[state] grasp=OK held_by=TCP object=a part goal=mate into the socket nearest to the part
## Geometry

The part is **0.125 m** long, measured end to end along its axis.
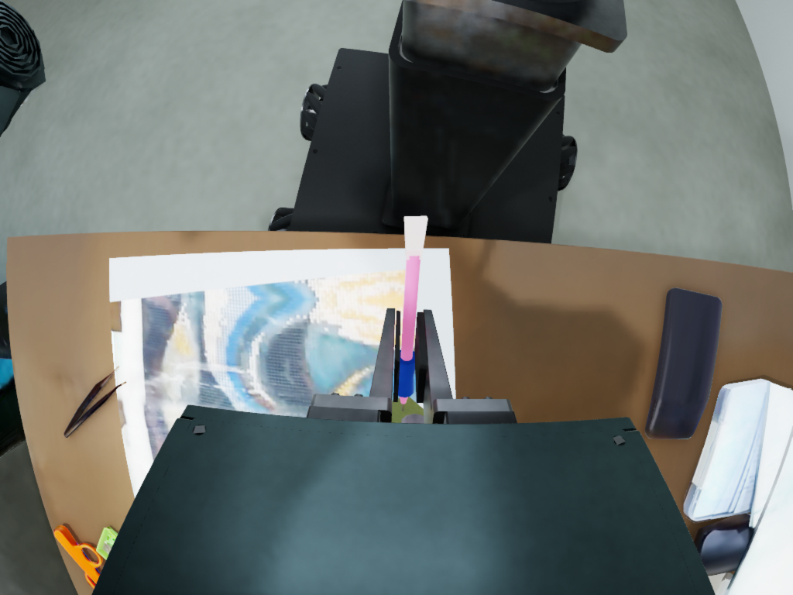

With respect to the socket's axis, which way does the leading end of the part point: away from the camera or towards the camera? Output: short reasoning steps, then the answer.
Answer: If it were straight, the part would be seen about 51° from end-on
It's seen about 37° from end-on
Its tail end leans 51 - 37 = 14° towards the camera, so its leading end points away from the camera
So: away
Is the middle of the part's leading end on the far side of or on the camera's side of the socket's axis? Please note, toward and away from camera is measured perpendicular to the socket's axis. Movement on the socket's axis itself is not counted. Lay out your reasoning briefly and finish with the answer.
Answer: Leading end at (402, 410), socket at (415, 423)
Gap along the axis ≈ 13.4 mm
Pushed straight in, it lands at (401, 426)
Its miss has a component of 4.4 px towards the camera
Scale that way ≈ 1.05 px/mm
Offset = 4.4 / 1.05 = 4.2 mm
So: camera's side
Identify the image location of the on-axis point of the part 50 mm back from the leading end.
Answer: (406, 351)
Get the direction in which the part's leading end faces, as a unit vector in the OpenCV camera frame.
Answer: [-0.03, 0.80, 0.60]
